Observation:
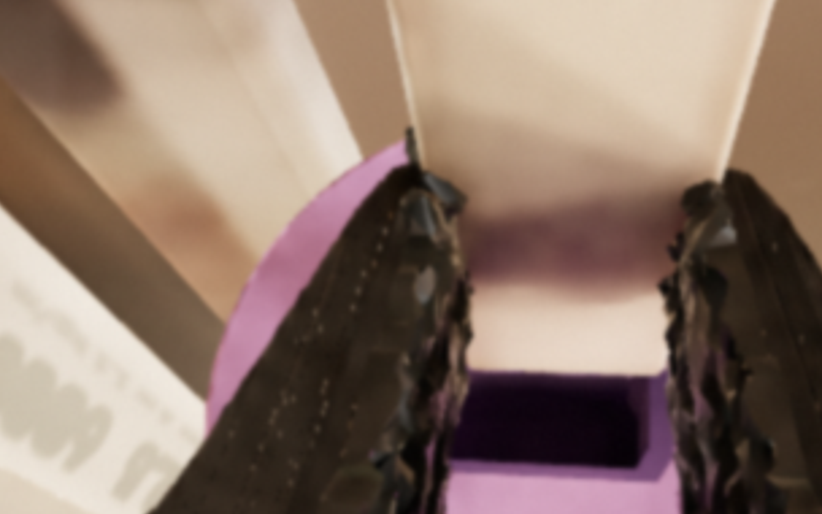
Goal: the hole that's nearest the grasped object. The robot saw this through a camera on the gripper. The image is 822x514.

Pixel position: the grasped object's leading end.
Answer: [564, 340]

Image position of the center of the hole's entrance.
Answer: [523, 399]

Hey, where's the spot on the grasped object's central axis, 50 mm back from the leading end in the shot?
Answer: [574, 69]

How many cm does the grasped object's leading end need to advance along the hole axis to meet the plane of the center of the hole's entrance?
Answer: Unclear when looking along the axis: roughly 0.00 to 1.30 cm. A side view would help.

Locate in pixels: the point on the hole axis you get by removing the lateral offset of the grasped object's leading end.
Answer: [519, 367]

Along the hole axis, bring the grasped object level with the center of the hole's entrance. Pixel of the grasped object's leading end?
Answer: [565, 374]

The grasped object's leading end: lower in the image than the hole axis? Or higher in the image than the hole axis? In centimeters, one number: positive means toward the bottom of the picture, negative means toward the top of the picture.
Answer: -0.23

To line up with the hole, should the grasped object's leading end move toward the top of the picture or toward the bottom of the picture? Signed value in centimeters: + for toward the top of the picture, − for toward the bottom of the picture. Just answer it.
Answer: -0.23

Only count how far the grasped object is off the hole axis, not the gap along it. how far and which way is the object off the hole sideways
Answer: 4.0 mm right

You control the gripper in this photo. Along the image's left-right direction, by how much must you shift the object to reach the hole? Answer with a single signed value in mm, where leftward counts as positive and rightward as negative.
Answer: +4.0 mm

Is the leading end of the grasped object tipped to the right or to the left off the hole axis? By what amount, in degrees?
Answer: Left, 1°

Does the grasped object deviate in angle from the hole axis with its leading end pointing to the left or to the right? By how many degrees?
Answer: Left, 1°
